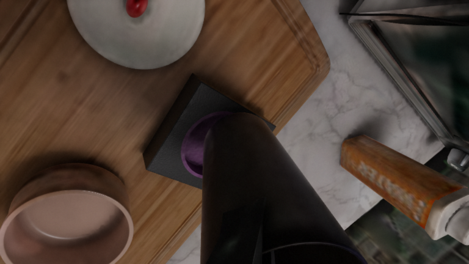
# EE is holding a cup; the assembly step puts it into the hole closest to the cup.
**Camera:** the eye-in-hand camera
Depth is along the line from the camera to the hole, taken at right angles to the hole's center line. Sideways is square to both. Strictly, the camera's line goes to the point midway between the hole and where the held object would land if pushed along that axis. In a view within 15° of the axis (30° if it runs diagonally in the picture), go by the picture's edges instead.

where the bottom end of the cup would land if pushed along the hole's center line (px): (230, 135)
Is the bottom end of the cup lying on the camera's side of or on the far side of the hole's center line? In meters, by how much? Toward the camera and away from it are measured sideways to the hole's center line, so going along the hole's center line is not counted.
camera's side, 0.001 m
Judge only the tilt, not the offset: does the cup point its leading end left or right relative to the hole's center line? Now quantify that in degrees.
right, 12°
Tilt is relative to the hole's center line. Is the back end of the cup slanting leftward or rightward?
It slants leftward.
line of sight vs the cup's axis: 30°
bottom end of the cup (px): (237, 143)
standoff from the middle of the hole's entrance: 0.021 m
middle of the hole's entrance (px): (217, 146)
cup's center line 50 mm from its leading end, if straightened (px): (259, 169)
